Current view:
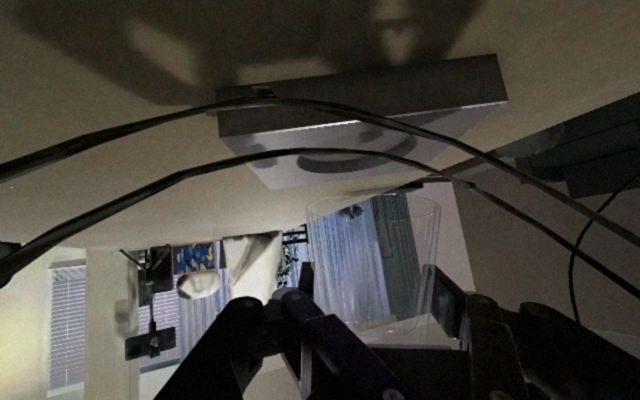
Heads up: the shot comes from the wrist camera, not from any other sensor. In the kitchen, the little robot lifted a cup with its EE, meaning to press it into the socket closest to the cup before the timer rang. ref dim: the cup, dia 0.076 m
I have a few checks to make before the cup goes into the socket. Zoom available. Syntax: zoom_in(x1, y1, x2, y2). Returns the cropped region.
zoom_in(160, 40, 520, 400)
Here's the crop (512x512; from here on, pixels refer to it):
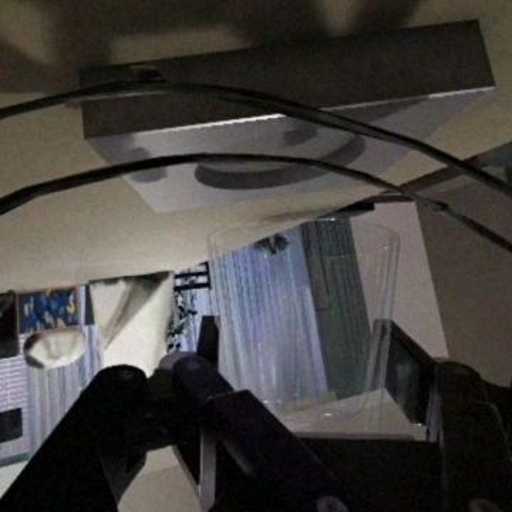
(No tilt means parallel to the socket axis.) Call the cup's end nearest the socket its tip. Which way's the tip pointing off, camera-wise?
Away from the camera.
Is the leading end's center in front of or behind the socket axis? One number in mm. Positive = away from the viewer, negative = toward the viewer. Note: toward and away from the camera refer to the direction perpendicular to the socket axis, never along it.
-15
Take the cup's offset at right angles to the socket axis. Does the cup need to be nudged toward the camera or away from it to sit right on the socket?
Away from it
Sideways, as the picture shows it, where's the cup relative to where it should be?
Too far right
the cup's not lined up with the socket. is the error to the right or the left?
to the right
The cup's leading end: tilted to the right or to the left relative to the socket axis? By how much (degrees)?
Right, 9 degrees
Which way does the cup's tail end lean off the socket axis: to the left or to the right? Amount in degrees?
Left, 9 degrees
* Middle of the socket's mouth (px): (278, 165)
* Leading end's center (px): (298, 241)
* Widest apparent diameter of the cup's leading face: 193 px
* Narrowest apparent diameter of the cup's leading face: 41 px
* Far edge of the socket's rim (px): (282, 185)
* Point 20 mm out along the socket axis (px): (285, 207)
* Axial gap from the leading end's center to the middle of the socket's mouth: 38 mm
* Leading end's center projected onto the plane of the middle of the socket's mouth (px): (284, 153)
